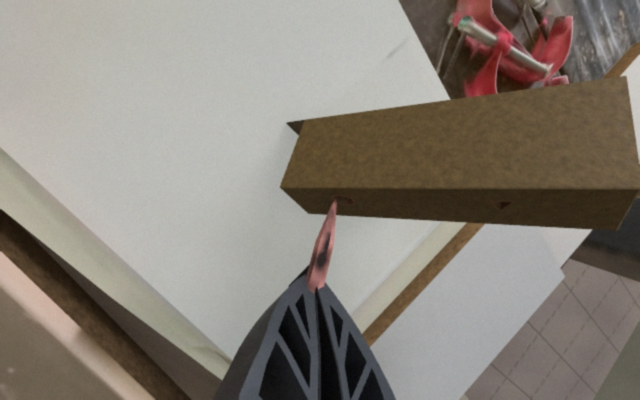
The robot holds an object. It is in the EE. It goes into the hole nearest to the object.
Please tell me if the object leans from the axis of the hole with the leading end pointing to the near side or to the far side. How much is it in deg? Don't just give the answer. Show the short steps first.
If it were straight, the object would be seen about 66° from end-on
It's seen about 65° from end-on
Its back end leans 66 - 65 = 1° to the near side, so its leading end points to the far side
Answer: far side, 1°

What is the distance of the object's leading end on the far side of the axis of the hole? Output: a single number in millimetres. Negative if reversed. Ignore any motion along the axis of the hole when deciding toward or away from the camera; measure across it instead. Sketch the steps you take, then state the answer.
Leading end at (335, 198), hole at (343, 200)
Gap along the axis ≈ 1.8 mm
Pushed straight in, it lands at (337, 194)
Its miss has a component of 4.2 px to the near side
Scale that way ≈ 0.99 px/mm
Offset = 4.2 / 0.99 = 4.2 mm
Answer: -4.2
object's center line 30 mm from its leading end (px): (318, 267)
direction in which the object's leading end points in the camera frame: [0.24, -0.88, 0.41]
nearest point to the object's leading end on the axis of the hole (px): (342, 204)
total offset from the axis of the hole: 5.4 mm
